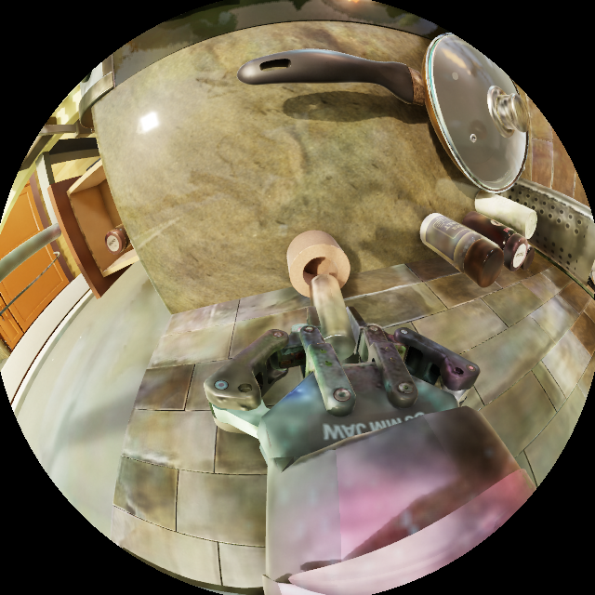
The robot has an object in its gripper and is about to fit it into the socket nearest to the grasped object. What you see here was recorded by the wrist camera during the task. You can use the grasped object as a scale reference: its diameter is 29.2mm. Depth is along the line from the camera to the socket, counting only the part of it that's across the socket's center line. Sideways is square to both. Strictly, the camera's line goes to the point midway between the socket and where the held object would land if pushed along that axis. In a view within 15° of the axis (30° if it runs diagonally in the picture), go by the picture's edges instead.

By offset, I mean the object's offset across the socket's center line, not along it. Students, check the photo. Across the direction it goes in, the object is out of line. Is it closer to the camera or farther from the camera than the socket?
Farther
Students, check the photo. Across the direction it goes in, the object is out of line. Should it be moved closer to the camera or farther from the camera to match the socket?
Closer
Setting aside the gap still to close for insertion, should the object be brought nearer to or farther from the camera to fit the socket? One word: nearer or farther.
nearer
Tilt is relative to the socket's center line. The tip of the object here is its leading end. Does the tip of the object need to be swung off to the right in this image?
No.
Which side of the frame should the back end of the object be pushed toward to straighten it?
Right
